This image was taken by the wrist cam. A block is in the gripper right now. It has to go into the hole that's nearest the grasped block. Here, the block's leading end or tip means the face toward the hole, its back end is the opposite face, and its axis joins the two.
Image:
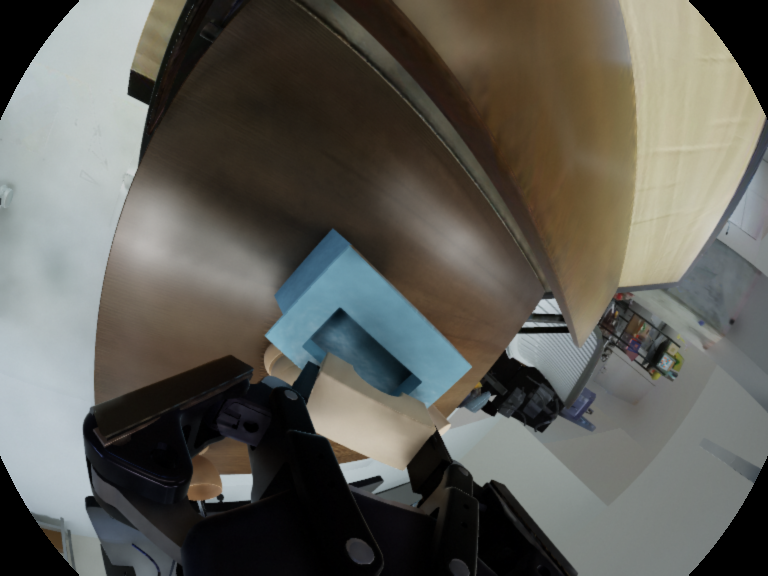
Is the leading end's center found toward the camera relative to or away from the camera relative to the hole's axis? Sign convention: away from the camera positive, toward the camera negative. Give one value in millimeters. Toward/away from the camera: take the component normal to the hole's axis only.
+19
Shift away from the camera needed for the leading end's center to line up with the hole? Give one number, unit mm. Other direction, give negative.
-19
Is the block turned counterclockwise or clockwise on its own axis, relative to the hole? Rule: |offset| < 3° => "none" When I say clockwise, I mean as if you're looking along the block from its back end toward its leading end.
counterclockwise
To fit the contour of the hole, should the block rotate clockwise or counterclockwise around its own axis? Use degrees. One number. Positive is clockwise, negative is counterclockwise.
+13
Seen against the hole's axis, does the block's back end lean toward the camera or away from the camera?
toward
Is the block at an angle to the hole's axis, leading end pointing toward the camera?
no
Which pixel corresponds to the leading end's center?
(364, 399)
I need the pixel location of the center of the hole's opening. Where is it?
(363, 365)
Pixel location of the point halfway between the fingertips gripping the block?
(363, 408)
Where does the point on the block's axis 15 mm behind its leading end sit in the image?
(364, 412)
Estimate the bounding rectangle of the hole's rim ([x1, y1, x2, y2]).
[301, 306, 422, 415]
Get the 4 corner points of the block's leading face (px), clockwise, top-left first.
(328, 350), (424, 402), (396, 440), (302, 393)
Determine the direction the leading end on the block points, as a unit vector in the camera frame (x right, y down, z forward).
[-0.07, -0.07, 0.99]
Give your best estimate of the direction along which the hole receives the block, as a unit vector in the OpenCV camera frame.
[-0.07, -0.15, 0.99]
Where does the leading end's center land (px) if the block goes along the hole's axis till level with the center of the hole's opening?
(364, 396)
